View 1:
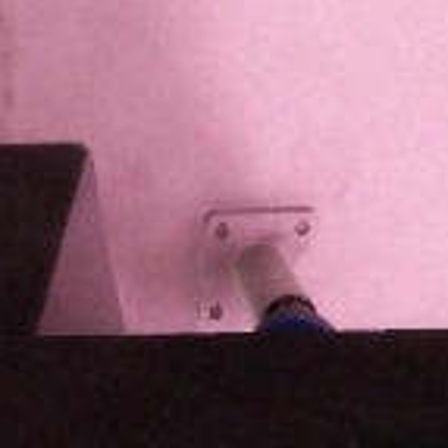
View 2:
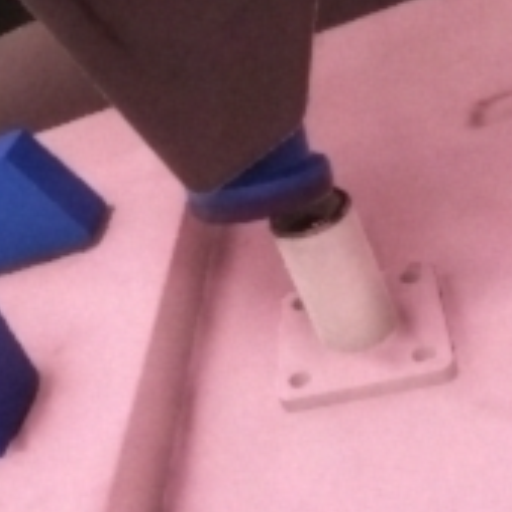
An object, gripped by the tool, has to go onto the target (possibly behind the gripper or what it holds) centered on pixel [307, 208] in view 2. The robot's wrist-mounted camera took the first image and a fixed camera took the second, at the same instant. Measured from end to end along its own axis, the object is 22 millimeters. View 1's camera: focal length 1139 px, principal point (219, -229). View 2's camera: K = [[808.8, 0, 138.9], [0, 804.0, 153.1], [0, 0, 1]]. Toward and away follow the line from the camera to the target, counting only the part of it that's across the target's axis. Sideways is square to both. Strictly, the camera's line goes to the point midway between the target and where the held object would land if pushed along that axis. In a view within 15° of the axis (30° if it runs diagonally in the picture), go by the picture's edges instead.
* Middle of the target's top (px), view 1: (290, 325)
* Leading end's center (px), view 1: (295, 362)
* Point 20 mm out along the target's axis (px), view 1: (341, 417)
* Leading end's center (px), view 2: (262, 202)
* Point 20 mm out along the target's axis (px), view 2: (230, 28)
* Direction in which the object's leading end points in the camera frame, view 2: [0.23, 0.96, 0.14]
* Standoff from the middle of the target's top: 2 mm
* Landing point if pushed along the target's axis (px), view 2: (270, 220)
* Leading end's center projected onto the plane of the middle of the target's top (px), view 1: (290, 352)

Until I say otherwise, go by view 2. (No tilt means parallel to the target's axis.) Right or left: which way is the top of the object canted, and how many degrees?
Right, 11 degrees

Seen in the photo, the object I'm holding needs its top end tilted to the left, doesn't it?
Yes

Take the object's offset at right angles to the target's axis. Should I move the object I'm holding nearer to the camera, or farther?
I should move it nearer.

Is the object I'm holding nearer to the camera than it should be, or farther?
It's farther than it should be.

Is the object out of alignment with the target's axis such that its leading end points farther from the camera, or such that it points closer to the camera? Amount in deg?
Closer, 15°

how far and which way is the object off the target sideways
4 mm left

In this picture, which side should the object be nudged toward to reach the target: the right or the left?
It should be nudged toward the right.
